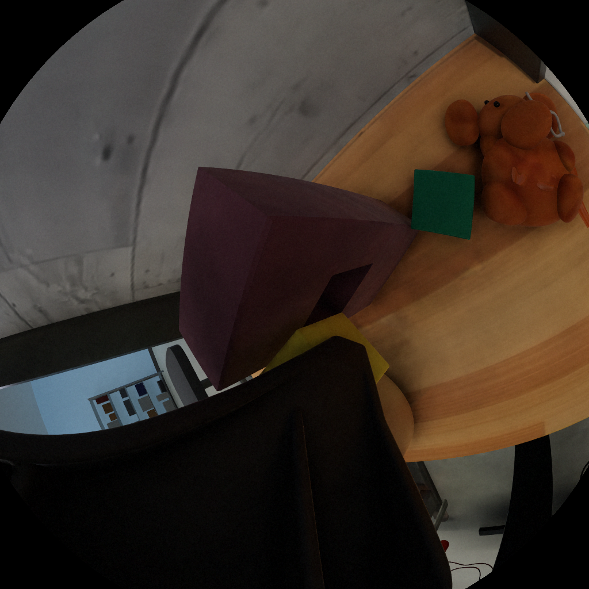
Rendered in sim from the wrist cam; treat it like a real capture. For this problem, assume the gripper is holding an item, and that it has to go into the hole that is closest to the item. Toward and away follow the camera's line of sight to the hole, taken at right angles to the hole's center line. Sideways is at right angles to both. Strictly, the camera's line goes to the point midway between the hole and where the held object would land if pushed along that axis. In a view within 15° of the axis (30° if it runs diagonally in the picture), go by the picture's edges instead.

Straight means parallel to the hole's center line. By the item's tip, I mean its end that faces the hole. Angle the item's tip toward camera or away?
away
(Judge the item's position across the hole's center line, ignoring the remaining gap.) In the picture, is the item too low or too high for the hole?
It's too low in the picture.
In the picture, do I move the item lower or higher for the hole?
Move it higher in the picture.
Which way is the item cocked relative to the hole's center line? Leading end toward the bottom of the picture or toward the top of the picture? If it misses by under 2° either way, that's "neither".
up
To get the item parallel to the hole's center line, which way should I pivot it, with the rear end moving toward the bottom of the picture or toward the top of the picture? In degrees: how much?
5° up
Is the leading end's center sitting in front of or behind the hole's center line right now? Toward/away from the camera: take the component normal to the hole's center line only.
in front
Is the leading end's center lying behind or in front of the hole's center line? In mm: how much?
5.3 mm in front
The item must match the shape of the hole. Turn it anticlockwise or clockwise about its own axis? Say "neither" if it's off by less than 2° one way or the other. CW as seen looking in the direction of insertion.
anticlockwise
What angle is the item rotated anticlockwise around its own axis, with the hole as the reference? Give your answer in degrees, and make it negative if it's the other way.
-8
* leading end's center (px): [300, 344]
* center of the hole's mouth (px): [336, 300]
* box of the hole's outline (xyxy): [295, 263, 373, 340]
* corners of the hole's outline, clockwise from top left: [332, 275], [373, 263], [339, 316], [295, 340]
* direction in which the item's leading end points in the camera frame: [-0.60, -0.70, 0.38]
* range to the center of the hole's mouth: 9.5 cm
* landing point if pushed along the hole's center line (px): [294, 337]
